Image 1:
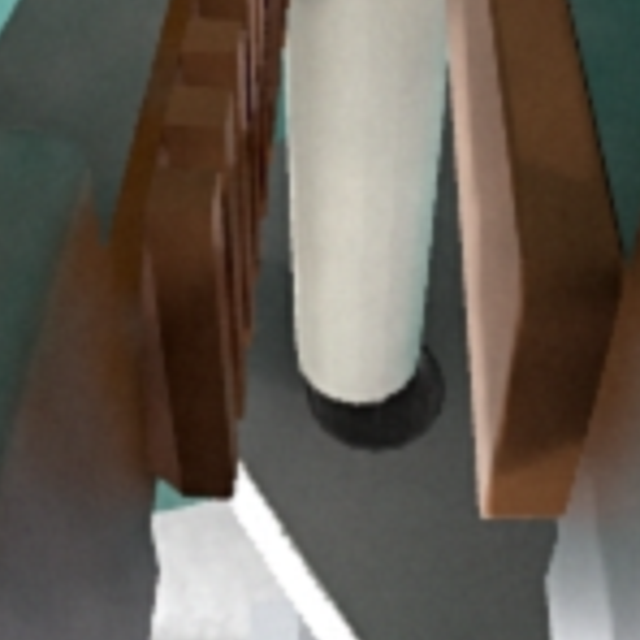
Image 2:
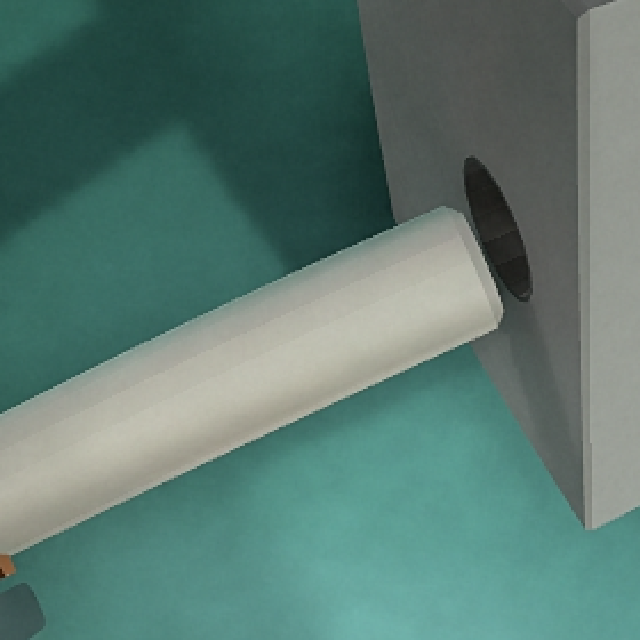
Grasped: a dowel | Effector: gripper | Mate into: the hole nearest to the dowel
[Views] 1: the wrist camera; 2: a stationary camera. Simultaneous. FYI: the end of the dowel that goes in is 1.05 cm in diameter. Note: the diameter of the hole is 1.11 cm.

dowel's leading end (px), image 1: (358, 356)
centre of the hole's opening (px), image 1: (375, 388)
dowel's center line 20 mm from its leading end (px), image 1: (361, 225)
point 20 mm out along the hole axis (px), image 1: (382, 300)
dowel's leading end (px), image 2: (481, 261)
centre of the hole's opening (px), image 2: (496, 229)
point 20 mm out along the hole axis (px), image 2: (257, 331)
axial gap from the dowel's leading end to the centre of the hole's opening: 1.5 mm
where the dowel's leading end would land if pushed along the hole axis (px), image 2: (498, 254)
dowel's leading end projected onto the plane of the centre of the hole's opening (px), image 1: (357, 362)

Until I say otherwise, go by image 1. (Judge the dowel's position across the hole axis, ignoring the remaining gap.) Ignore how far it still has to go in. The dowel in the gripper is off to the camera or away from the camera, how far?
Away from the camera, 2.4 mm.

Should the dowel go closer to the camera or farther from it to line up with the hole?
Closer

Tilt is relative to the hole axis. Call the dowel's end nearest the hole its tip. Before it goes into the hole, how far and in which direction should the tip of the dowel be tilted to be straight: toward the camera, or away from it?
9° away from the camera

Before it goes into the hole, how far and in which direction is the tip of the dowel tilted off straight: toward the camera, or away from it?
9° toward the camera

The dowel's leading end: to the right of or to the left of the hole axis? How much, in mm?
1.7 mm left

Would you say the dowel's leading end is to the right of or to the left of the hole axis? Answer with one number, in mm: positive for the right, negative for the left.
-1.7

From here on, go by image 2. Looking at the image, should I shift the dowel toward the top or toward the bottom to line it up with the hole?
Shift it toward the top of the image.

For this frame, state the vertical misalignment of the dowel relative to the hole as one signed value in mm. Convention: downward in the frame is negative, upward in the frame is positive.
-1.9 mm
